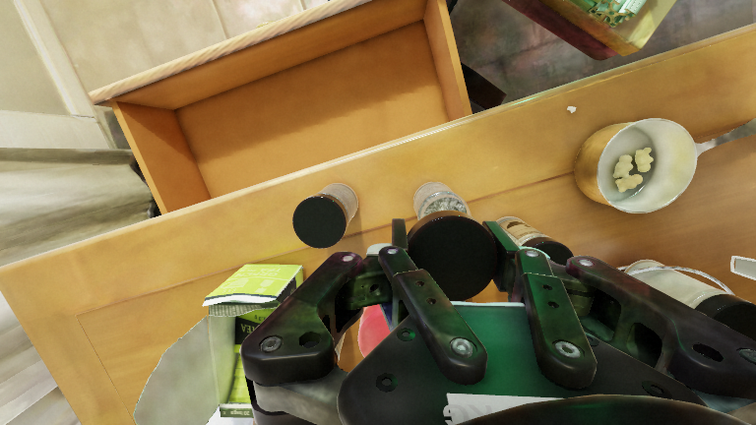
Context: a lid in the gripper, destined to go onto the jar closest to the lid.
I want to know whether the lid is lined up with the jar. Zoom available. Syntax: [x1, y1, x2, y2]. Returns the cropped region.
[300, 120, 510, 330]
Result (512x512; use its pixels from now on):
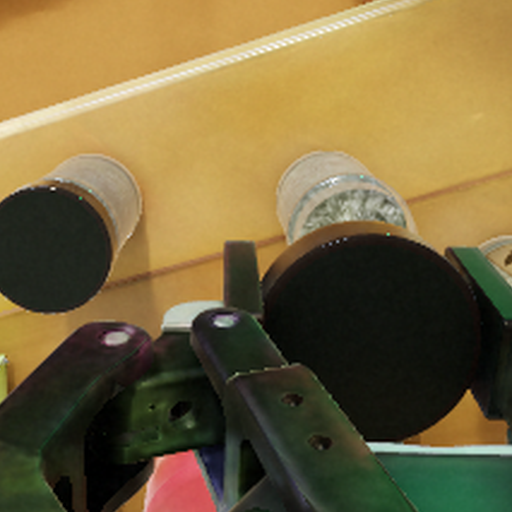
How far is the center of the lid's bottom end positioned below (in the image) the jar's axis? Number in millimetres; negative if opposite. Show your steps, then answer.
Leading end at (356, 322), jar at (351, 237)
Gap along the axis ≈ 101.9 mm
Pushed straight on, it lands at (307, 220)
Its miss has a component of 16.9 px toward the top of the picture
Scale that way ≈ 2.81 px/mm
Offset = 16.9 / 2.81 = 6.0 mm
Answer: -6.0
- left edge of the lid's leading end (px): (251, 320)
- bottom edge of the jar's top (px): (348, 298)
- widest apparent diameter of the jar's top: 128 px
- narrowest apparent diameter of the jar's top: 120 px
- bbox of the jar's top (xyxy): [288, 176, 414, 297]
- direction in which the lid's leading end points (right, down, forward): [0.04, -0.23, 0.97]
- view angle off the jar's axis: 16°
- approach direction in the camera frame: [0.05, -0.22, 0.97]
